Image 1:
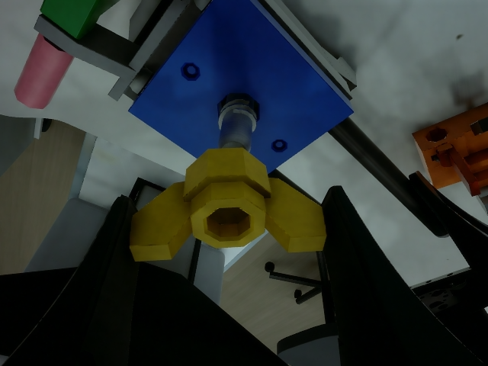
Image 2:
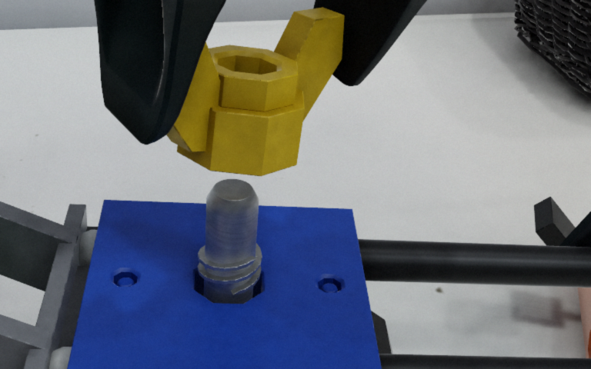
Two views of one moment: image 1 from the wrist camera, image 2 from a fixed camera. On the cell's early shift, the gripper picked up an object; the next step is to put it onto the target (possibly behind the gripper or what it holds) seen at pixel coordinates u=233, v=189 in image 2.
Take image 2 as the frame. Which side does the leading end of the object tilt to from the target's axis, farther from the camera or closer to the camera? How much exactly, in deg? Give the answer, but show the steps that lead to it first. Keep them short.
If it were straight, the object would be seen about 59° from end-on
It's seen about 66° from end-on
Its rear end leans 66 - 59 = 7° farther from the camera, so its leading end points closer to the camera
Answer: closer, 7°
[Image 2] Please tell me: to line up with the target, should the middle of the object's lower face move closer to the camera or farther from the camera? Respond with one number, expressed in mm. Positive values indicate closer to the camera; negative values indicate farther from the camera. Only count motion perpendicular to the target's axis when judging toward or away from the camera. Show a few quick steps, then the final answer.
Image 2: leading end at (237, 150), target at (233, 189)
Image 1: leading end at (226, 179), target at (233, 151)
Let g be the gap along the axis, d the offset away from image 2's camera, and s the offset to the right in image 2
s ≈ 0.8 mm
In image 2 it looks 11.3 mm out along the axis: 0.84 g + 0.55 d = 11.3
In image 1 it looks 12.4 mm out along the axis: 0.62 g - 0.62 d + 0.47 s = 12.4
Solving: g = 15.8 mm, d = -3.6 mm
Answer: -3.6
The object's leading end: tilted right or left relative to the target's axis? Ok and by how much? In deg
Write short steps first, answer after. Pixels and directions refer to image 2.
Leading end at (237, 150)
30 mm back along its center line: (248, 51)
If it were straight, that would be at (242, 55)
The difference has a component of 6.4 px right
At about 3.65 px/mm, that's 6.4 / 3.65 = 1.8 mm
Its rear end leans asin(1.8 / 30) = 3° that way, so its leading end points left
Answer: left, 3°
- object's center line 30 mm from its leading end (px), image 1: (229, 231)
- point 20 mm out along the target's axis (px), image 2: (235, 131)
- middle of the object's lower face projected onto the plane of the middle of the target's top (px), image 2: (235, 195)
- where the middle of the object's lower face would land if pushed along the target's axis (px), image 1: (229, 156)
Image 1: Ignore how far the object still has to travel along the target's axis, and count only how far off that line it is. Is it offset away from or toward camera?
Away
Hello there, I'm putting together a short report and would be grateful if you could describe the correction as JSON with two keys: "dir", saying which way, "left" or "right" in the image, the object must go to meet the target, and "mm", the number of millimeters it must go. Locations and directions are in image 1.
{"dir": "right", "mm": 1.4}
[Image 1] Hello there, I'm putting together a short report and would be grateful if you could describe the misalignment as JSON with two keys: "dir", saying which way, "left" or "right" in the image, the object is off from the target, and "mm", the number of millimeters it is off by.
{"dir": "left", "mm": 1.4}
